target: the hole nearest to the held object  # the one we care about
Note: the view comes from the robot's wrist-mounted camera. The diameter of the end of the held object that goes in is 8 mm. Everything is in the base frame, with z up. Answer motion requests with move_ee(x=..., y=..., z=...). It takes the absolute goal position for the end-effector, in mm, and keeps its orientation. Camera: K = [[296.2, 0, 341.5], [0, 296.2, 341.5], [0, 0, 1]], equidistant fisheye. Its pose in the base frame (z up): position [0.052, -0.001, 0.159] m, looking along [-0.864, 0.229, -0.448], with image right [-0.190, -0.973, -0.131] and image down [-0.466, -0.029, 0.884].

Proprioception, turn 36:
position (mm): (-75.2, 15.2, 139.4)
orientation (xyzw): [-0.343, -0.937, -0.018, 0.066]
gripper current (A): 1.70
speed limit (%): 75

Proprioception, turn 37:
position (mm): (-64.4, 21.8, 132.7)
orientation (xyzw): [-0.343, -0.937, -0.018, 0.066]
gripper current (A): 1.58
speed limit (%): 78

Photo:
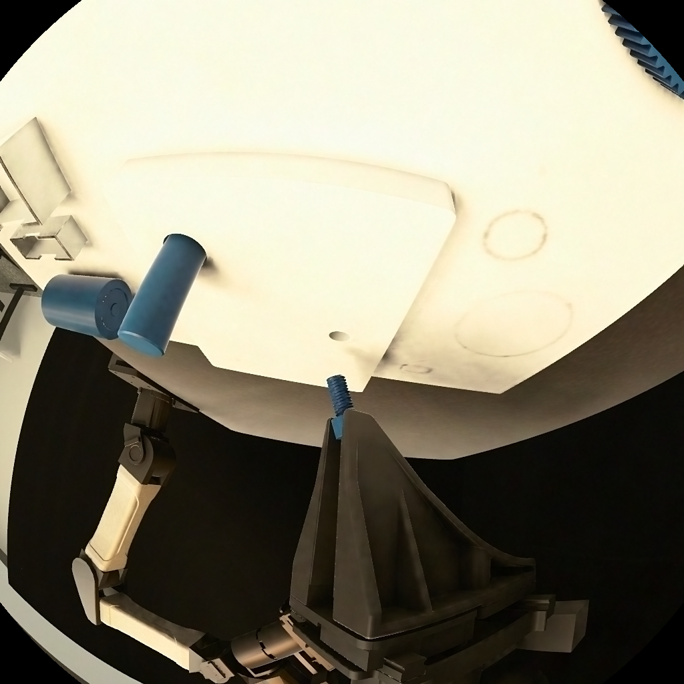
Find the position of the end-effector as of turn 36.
(-75.2, 15.2, 139.4)
